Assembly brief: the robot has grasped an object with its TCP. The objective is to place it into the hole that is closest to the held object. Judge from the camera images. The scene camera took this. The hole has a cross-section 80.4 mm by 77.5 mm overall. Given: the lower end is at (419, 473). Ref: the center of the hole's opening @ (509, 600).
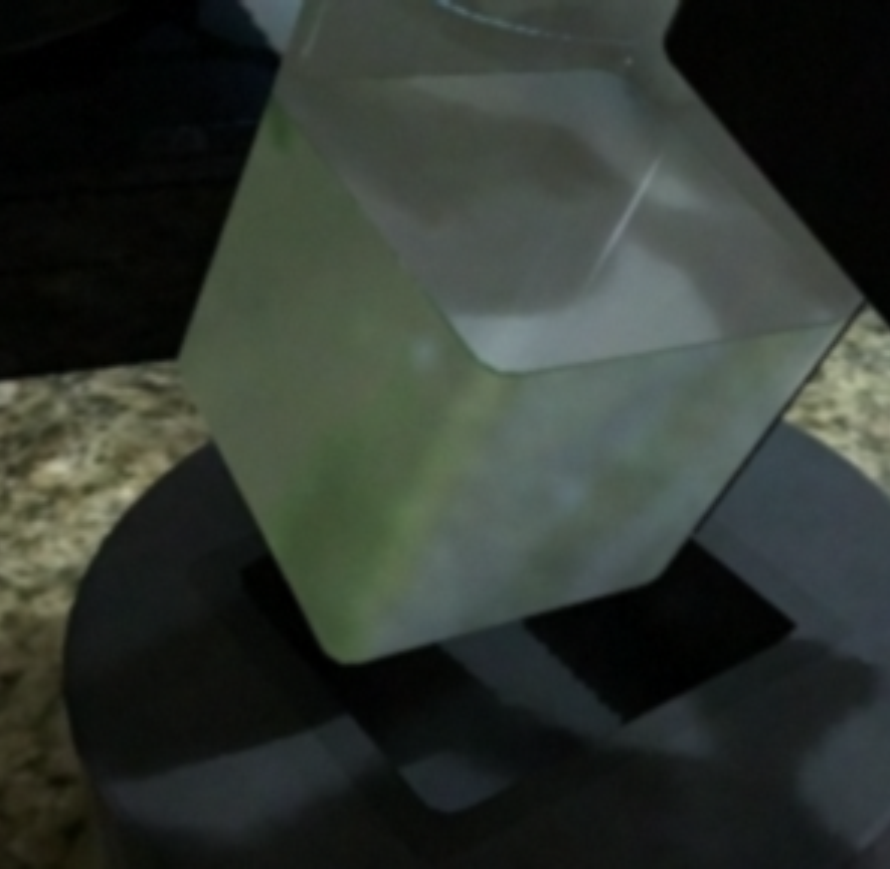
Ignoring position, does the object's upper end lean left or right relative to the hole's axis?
Right
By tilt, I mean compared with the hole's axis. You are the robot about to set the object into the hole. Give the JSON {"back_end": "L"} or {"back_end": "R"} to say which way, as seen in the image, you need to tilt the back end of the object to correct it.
{"back_end": "L"}
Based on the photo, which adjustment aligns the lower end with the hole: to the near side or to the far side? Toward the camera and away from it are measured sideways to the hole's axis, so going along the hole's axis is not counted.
Near side
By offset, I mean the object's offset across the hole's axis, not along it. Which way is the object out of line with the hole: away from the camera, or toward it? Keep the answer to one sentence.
It is out of line away from the camera.
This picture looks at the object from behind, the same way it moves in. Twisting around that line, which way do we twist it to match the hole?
Counterclockwise.
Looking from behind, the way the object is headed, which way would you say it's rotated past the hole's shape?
Clockwise.
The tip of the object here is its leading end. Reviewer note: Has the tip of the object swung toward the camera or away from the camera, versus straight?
The tip has swung 12° away from the camera.
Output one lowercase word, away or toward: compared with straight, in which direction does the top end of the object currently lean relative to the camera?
toward
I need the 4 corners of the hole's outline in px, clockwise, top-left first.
(226, 571), (560, 430), (805, 629), (441, 821)
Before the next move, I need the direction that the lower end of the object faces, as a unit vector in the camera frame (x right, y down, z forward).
[-0.36, 0.64, 0.68]
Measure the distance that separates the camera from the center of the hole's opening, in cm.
33.4 cm
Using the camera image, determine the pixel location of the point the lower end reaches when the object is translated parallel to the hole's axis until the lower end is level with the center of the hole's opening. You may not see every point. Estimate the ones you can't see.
(424, 561)
